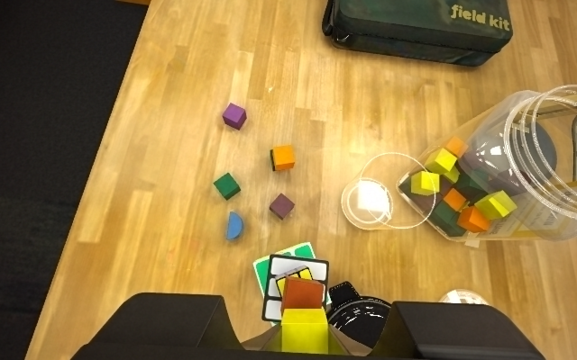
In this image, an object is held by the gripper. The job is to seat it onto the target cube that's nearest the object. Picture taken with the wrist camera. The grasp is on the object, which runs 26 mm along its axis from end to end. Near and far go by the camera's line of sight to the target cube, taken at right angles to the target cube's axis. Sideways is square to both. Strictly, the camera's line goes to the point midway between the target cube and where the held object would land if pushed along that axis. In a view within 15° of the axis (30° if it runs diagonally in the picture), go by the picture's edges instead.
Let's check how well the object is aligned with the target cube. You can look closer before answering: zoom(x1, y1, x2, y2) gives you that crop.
zoom(240, 220, 380, 360)
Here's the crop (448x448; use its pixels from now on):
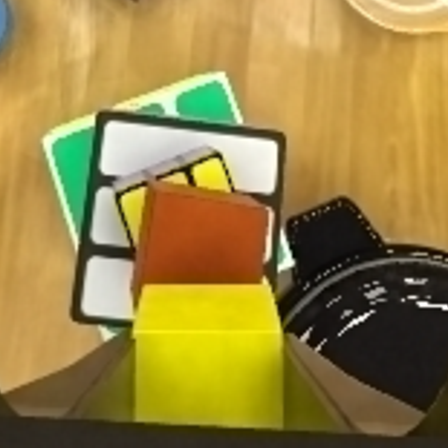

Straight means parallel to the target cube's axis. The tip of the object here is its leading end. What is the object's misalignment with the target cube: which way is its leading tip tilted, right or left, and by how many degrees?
Right, 9 degrees

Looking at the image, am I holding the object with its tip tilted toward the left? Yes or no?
No

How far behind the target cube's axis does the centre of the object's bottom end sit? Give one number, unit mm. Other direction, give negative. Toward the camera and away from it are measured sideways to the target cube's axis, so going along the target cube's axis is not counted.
12.7

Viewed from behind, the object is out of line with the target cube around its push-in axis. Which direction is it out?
Counterclockwise

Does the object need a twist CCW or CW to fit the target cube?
It needs a 10° twist CW.

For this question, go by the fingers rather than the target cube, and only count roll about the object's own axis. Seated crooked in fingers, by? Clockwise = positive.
-2°
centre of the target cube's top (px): [204, 263]
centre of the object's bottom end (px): [208, 353]
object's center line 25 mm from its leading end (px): [208, 414]
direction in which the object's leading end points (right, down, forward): [0.06, 0.19, 0.98]

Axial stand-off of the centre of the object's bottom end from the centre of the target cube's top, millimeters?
Can't tell exactly when looking along the axis: probably 0 to 17 mm. A look from the side would settle it.
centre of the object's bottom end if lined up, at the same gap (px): [209, 271]
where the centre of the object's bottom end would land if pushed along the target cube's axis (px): [203, 341]
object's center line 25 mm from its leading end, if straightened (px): [229, 401]
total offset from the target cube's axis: 14.7 mm
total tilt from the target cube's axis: 9°
